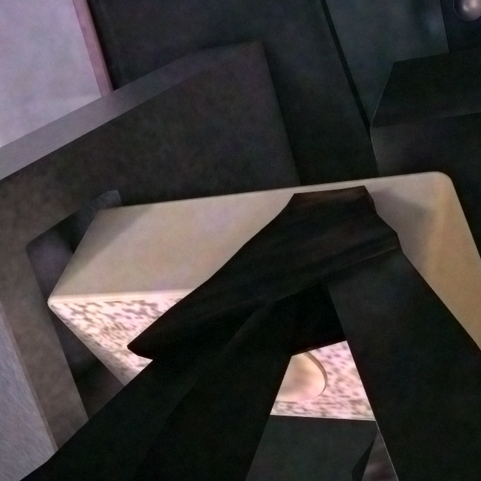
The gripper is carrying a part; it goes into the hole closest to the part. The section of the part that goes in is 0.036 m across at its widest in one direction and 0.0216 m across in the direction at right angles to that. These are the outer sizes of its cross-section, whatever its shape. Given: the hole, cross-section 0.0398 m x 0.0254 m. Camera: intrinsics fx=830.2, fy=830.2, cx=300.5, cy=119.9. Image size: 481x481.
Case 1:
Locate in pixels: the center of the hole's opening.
(106, 307)

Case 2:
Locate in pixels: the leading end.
(119, 310)

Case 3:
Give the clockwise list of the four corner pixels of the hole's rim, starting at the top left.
(23, 245), (115, 185), (174, 358), (95, 437)

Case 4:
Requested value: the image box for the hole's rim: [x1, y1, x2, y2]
[23, 185, 174, 437]

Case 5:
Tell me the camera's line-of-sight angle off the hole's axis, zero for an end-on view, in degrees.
46.4°

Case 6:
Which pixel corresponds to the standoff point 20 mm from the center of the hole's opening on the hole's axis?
(188, 309)

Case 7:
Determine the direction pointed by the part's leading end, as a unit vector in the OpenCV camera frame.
[-0.88, 0.14, 0.46]

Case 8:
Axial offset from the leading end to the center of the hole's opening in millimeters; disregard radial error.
2 mm

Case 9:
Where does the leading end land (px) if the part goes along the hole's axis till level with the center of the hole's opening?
(113, 309)

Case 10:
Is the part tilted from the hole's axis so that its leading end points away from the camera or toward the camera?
Toward

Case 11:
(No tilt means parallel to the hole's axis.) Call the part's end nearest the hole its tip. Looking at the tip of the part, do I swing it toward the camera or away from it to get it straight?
Away

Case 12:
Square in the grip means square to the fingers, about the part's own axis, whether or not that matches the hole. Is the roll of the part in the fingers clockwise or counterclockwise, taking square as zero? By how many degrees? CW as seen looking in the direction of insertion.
Counterclockwise, 8.0°

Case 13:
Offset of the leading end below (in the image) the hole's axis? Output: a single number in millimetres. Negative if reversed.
0

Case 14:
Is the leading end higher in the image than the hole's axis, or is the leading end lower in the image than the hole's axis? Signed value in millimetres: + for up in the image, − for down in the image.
0

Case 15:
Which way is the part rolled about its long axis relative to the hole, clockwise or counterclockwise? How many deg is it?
Counterclockwise, 23.1°

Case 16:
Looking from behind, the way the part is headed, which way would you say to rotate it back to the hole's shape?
Clockwise.

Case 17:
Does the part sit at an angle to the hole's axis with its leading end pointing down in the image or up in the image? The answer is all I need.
Down

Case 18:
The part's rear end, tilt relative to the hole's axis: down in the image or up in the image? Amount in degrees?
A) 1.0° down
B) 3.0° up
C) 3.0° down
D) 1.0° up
B

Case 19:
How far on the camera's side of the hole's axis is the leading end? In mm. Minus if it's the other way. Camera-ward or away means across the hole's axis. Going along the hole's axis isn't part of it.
-2

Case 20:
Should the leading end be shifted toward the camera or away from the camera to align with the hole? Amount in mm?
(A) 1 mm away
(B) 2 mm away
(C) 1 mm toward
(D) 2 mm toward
D

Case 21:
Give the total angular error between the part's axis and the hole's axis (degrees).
3.7°
